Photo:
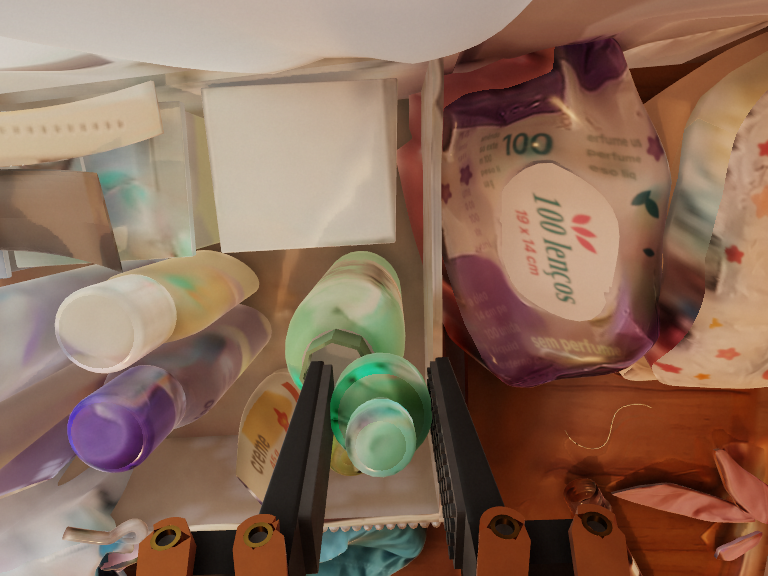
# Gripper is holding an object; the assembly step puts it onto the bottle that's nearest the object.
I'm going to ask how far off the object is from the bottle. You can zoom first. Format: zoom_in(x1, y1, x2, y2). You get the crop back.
zoom_in(210, 266, 520, 576)
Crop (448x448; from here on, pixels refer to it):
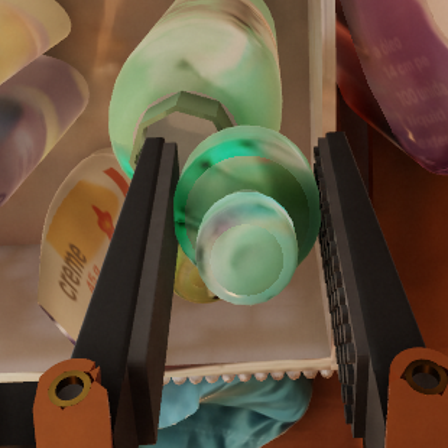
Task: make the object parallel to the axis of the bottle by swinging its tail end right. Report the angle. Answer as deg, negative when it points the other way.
-0.1
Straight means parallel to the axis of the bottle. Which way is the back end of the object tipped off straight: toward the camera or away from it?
The back end is tipped toward the camera.
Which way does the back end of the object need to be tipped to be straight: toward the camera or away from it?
The back end needs to be tipped away from the camera.
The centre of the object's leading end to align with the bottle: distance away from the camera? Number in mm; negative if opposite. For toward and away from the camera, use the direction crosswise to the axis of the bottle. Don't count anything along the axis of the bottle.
-1.3
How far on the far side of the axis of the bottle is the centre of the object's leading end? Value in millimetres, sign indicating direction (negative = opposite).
1.3
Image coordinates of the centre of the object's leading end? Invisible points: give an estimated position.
[247, 192]
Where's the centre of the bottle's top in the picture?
[182, 157]
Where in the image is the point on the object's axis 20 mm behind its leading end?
[246, 219]
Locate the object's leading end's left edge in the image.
[179, 180]
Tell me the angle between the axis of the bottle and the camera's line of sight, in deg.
21.8
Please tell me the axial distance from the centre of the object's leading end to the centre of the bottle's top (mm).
11.8
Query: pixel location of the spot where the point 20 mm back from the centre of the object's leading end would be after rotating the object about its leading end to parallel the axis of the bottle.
[244, 230]
